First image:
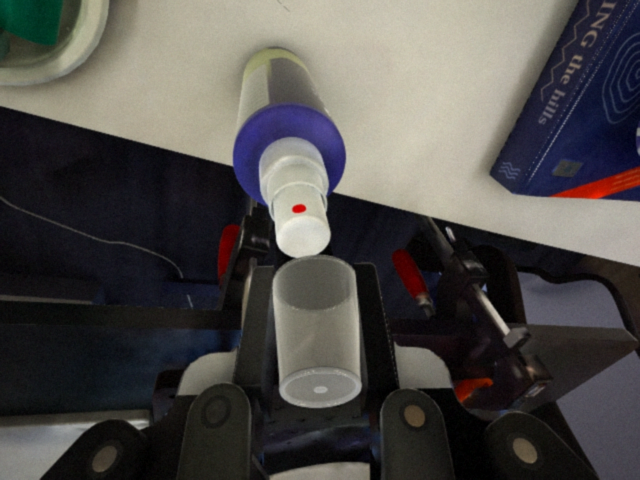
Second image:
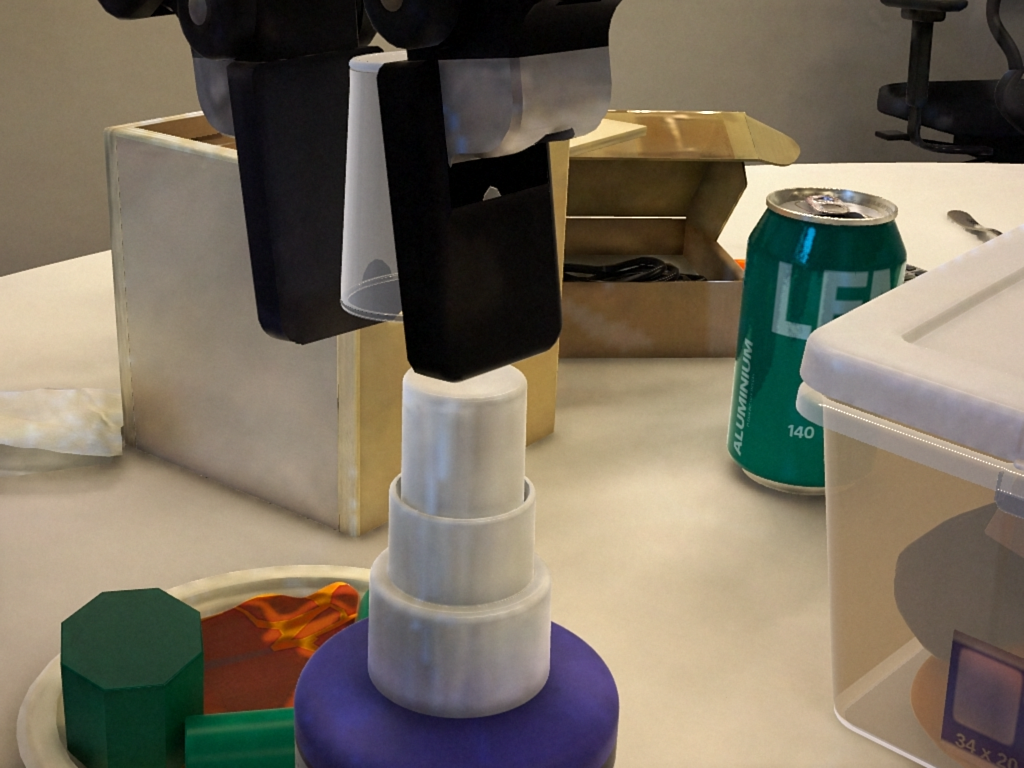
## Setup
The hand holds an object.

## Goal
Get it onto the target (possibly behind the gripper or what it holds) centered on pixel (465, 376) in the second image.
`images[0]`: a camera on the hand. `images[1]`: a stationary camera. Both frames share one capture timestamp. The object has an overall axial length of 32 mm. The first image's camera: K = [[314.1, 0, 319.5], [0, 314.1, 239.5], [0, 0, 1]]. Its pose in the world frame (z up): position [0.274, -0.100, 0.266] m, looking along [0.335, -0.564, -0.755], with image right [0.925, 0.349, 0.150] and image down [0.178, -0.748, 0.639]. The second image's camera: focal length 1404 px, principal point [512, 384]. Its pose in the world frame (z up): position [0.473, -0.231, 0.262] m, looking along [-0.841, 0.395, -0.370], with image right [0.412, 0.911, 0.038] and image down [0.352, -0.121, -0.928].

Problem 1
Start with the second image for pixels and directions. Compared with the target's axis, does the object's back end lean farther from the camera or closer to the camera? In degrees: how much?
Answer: farther, 4 degrees
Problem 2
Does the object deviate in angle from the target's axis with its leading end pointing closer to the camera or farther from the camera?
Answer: closer
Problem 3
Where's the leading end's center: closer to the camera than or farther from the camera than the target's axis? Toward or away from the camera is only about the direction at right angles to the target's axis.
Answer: closer
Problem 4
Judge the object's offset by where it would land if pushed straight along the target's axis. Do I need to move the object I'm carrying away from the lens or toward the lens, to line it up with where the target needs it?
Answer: I need to move it away from the lens.
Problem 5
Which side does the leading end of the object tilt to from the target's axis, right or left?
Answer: right
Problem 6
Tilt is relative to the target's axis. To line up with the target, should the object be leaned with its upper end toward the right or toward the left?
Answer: Its upper end should be leaned toward the right.
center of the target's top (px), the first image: [303, 239]
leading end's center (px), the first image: [315, 285]
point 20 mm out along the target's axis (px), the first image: [312, 286]
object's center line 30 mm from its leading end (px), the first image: [320, 384]
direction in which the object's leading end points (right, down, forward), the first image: [-0.05, -0.66, 0.75]
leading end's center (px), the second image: [437, 297]
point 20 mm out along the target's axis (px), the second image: [468, 239]
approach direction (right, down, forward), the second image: [-0.04, 0.93, 0.37]
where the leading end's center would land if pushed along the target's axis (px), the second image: [436, 391]
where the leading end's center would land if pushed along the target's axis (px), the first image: [309, 254]
